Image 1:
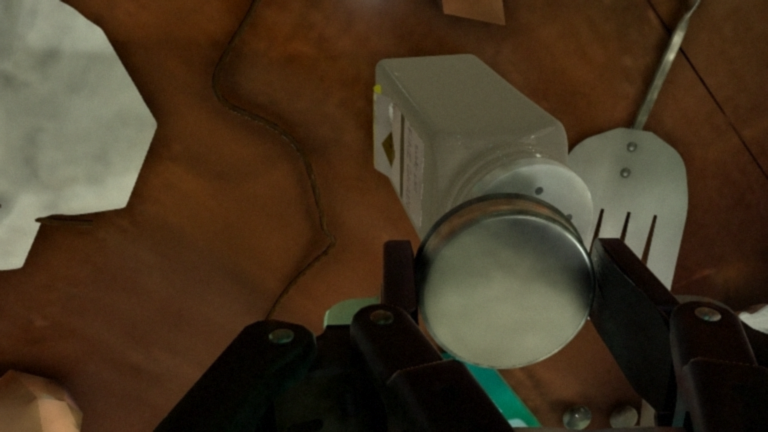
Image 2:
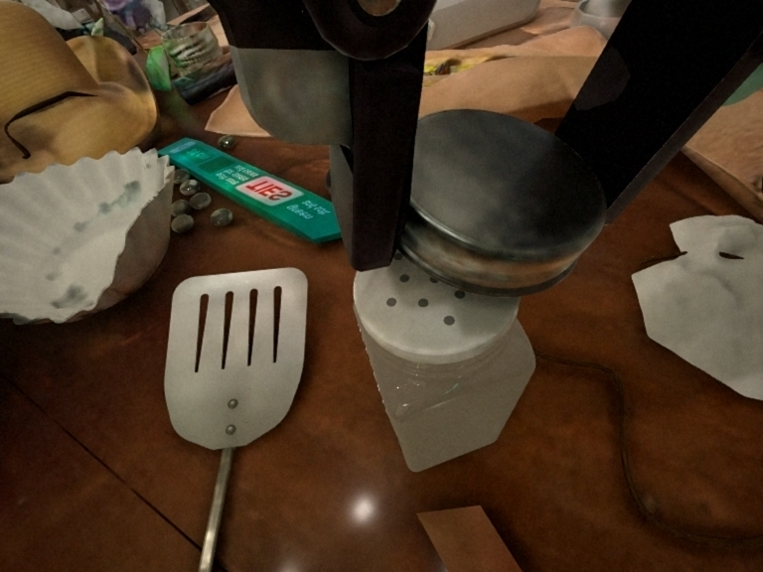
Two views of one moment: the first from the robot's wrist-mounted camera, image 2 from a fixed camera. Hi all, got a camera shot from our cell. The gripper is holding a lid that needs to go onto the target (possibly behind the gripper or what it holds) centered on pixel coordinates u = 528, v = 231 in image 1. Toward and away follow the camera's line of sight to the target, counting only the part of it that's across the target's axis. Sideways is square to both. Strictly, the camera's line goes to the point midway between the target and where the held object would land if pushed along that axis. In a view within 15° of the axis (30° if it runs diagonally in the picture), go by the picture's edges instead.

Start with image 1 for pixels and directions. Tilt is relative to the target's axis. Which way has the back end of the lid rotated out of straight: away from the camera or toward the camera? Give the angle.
Toward the camera, 14°
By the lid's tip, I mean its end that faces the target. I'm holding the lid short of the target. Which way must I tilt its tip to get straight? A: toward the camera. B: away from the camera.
A
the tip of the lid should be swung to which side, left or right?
left
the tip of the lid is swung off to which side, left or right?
right
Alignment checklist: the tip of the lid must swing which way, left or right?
left
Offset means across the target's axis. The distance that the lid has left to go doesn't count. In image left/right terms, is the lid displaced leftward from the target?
Yes
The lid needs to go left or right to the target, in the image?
Right
